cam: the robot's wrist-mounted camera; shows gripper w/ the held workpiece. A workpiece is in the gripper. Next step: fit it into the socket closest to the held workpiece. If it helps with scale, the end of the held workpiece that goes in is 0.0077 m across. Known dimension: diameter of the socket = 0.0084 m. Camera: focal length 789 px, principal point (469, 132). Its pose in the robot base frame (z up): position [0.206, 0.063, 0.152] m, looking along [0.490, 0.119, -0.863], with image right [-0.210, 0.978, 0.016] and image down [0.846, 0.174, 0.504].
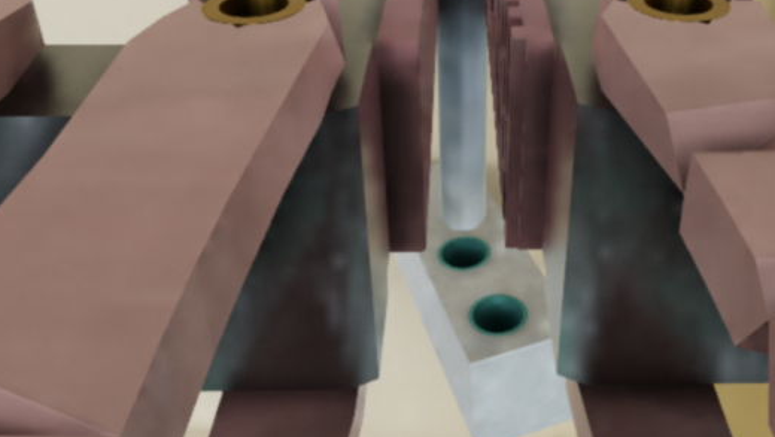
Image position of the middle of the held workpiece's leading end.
(463, 219)
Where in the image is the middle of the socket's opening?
(464, 253)
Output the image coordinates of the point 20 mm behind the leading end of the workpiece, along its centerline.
(462, 124)
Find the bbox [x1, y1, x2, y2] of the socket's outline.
[441, 238, 486, 268]
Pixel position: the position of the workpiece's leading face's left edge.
(440, 220)
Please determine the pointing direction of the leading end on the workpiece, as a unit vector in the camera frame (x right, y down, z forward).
[0.00, 0.82, 0.57]
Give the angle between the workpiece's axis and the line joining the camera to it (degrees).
49
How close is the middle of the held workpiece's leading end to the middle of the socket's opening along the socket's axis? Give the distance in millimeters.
10.1 mm
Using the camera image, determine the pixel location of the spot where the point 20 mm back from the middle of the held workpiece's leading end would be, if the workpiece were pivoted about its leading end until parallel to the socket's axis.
(454, 120)
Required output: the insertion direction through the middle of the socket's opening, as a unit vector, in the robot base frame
[0.96, 0.27, 0.00]
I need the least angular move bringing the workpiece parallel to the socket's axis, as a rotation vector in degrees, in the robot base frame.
[1, -4, 4]
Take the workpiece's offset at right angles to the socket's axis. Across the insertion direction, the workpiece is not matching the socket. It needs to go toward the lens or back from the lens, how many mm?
Back from the lens, 3.2 mm.
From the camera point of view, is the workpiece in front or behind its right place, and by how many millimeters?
In front, 3.2 mm
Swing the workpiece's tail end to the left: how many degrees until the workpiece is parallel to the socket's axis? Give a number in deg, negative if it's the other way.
3
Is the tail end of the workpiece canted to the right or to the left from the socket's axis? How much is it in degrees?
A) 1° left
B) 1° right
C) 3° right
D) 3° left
C
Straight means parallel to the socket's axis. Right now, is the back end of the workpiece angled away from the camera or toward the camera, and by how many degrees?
Toward the camera, 5 degrees
